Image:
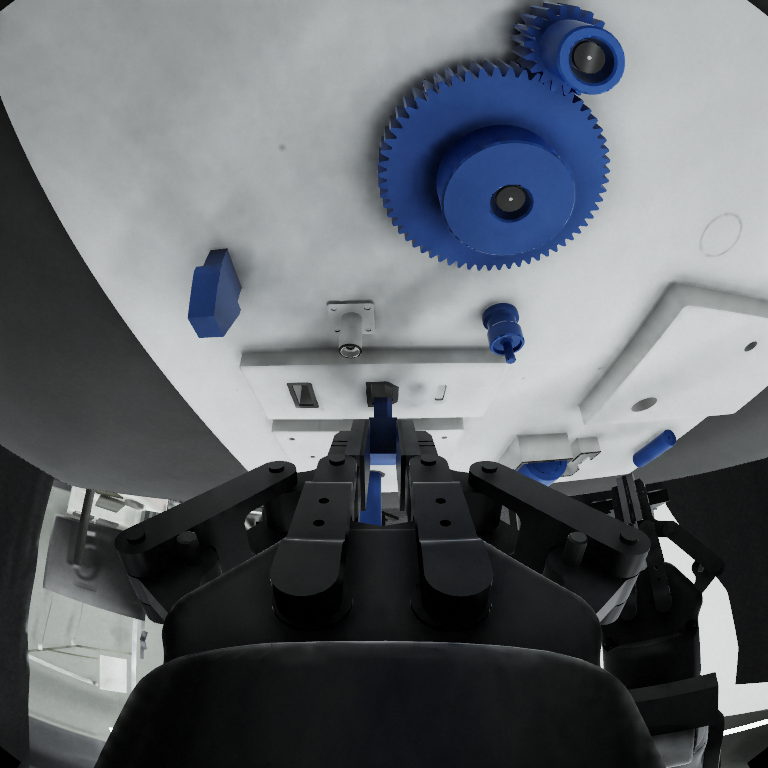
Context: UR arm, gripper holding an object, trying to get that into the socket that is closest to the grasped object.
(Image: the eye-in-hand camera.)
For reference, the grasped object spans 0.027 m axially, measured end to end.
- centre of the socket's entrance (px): [382, 395]
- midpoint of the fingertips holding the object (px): [383, 448]
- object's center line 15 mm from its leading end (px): [382, 434]
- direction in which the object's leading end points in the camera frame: [0.00, -0.90, 0.43]
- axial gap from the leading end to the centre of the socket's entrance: 4.0 mm
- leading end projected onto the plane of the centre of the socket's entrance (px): [382, 396]
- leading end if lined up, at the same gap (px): [382, 402]
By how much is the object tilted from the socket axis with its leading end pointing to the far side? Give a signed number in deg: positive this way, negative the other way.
-7
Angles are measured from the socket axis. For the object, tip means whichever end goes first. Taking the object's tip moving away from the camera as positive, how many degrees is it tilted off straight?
-7°
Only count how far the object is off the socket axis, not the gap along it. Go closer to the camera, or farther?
Closer.
